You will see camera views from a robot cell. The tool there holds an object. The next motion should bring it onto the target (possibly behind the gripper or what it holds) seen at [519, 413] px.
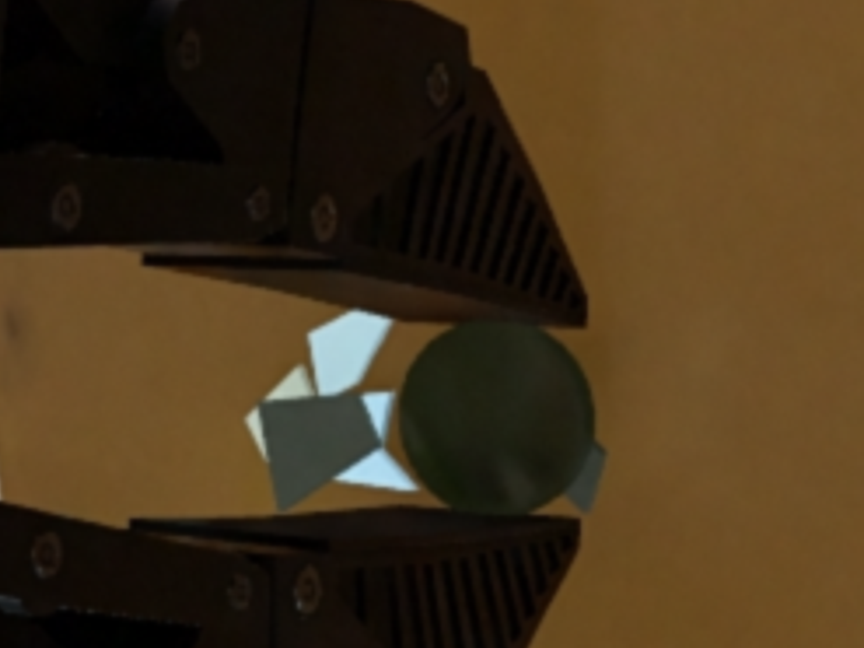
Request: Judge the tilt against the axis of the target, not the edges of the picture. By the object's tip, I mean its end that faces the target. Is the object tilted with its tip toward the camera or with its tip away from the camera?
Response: It's tilted 11° with its tip away from the camera.
